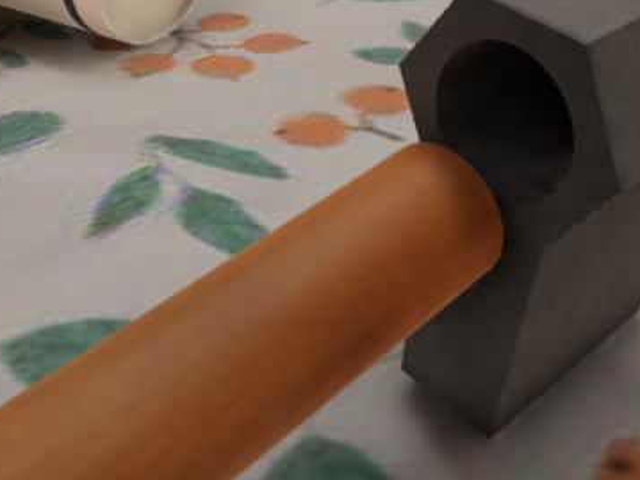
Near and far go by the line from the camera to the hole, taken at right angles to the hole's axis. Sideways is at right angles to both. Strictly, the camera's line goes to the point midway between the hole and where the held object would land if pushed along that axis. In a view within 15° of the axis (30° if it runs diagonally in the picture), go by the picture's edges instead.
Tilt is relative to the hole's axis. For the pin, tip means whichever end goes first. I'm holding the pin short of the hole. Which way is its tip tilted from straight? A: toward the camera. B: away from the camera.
A
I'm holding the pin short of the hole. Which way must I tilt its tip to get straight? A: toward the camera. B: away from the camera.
B
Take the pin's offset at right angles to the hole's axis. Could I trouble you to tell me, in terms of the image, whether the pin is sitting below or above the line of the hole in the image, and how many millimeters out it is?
Below, 7.6 mm
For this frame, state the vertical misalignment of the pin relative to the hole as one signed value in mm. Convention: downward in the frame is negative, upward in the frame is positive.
-7.6 mm
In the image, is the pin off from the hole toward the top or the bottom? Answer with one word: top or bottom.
bottom
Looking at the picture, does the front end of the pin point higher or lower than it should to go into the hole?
higher
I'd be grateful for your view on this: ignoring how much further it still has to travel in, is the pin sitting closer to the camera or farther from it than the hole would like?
farther
